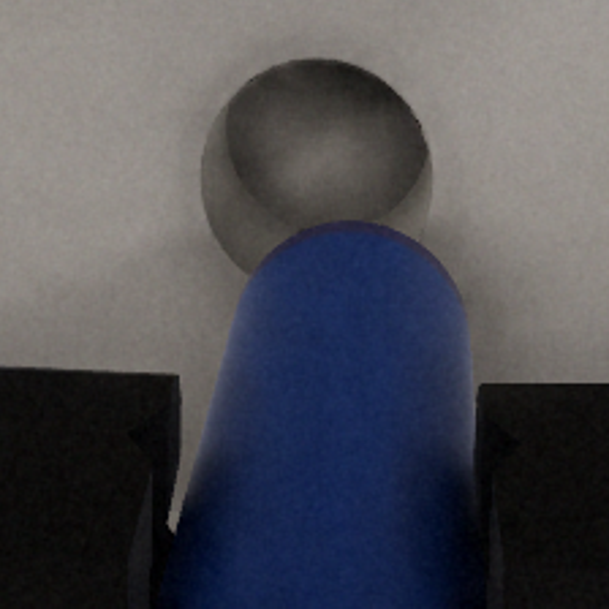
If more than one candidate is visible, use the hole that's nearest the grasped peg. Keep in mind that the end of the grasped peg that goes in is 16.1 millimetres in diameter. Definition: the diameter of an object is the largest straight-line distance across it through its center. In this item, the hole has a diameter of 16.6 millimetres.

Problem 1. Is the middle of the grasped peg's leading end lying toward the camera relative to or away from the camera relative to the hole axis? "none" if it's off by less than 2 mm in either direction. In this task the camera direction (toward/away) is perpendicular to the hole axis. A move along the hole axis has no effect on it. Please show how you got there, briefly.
Leading end at [351, 338], hole at [316, 178]
Gap along the axis ≈ 8.0 mm
Pushed straight in, it lands at [356, 293]
Its miss has a component of 106.2 px away from the camera
Scale that way ≈ 14.22 px/mm
Offset = 106.2 / 14.22 = 7.5 mm
Answer: away
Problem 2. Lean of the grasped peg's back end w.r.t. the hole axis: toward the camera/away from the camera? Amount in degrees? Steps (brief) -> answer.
If it were straight, the grasped peg would be seen about 22° from end-on
It's seen about 25° from end-on
Its back end leans 25 - 22 = 3° away from the camera, so its leading end points toward the camera
Answer: 3° away
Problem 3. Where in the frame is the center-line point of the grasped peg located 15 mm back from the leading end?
[339, 462]
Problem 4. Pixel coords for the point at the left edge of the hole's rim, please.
[202, 157]
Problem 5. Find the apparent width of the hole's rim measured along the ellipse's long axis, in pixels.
238
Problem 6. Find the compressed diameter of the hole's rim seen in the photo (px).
228
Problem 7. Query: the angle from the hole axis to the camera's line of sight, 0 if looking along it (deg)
17
